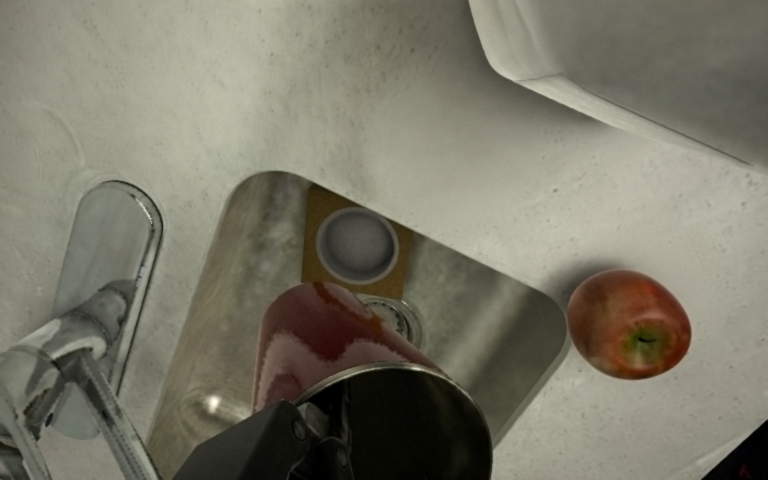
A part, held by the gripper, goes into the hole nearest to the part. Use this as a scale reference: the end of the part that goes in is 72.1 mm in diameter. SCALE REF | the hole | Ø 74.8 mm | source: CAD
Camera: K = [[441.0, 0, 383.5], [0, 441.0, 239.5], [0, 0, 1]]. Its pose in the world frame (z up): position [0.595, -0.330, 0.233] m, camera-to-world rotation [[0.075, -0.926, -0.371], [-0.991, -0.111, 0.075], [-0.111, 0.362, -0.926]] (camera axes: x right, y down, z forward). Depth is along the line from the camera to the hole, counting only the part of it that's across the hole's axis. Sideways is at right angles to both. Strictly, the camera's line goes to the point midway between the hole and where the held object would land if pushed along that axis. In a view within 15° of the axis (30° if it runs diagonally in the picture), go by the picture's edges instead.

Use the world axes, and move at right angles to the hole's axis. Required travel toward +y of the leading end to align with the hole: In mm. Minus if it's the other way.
1.1
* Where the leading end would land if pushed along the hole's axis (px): (358, 238)

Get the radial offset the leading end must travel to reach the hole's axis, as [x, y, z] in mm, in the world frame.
[-10.0, 1.1, 0.0]

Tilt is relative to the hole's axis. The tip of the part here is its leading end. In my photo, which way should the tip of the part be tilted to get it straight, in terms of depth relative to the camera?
Toward the camera
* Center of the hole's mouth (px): (357, 247)
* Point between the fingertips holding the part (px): (365, 431)
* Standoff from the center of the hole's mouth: 170.1 mm
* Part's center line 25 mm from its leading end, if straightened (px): (304, 357)

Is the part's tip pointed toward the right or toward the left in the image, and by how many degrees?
Toward the left, 17°

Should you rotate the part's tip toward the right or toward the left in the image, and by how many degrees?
Toward the right, 17°

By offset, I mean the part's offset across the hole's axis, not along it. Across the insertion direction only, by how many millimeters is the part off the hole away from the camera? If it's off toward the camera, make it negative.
-9.8 mm

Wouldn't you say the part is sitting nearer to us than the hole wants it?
Yes
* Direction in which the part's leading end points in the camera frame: [-0.30, -0.16, 0.94]
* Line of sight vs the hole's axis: 24 degrees
